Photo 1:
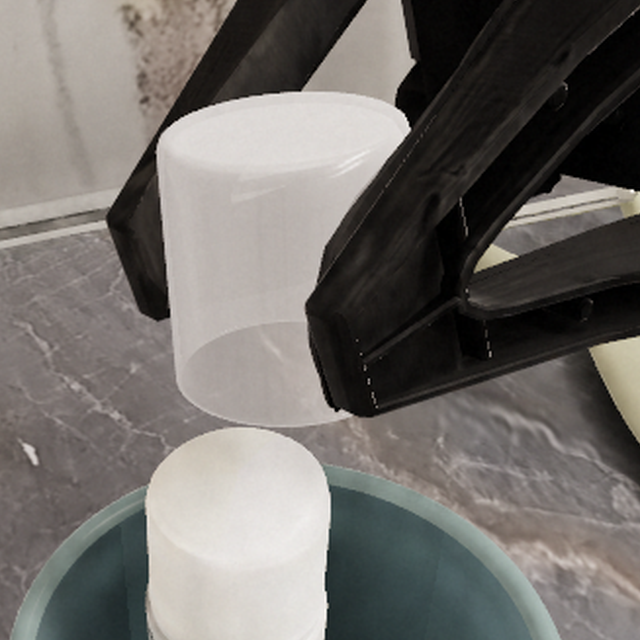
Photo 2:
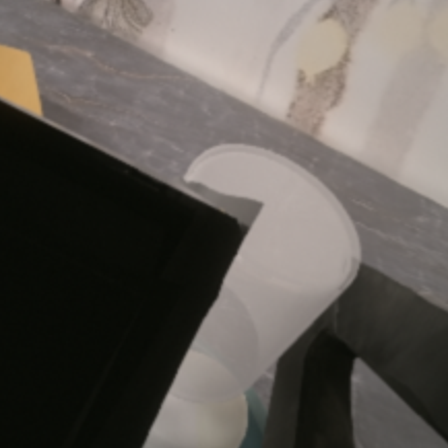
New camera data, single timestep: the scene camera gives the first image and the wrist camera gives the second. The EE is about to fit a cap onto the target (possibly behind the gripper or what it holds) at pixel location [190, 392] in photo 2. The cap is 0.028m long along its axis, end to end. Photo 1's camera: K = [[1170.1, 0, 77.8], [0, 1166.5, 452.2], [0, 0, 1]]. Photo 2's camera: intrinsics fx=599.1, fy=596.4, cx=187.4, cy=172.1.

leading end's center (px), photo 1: x=289, y=369
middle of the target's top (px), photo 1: x=247, y=468
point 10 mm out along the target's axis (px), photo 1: x=248, y=409
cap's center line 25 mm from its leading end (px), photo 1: x=281, y=153
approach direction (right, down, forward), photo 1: [0.09, 0.71, 0.69]
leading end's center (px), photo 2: x=190, y=325
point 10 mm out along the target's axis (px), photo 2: x=205, y=355
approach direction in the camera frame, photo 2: [-0.25, 0.82, 0.52]
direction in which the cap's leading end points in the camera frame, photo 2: [-0.41, 0.69, 0.59]
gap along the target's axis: 17.7 mm
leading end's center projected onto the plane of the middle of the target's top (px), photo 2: x=164, y=395
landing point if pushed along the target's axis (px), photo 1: x=284, y=478
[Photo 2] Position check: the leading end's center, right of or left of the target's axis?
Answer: left
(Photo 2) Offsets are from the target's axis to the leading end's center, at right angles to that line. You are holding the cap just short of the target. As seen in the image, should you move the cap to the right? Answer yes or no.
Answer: Yes
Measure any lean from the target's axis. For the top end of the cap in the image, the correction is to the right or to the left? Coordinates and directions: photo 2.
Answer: left
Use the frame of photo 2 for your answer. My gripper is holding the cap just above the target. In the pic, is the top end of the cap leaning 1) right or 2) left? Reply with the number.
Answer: 1
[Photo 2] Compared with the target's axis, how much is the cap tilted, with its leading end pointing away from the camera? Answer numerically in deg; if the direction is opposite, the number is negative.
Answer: 4
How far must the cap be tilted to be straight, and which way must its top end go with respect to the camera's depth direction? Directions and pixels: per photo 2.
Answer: 4 degrees, top end away from the camera
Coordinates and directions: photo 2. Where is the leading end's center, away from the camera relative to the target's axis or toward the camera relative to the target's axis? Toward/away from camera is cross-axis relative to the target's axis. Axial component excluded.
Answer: toward
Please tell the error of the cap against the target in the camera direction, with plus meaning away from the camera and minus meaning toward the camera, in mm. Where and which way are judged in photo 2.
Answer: -2.7 mm
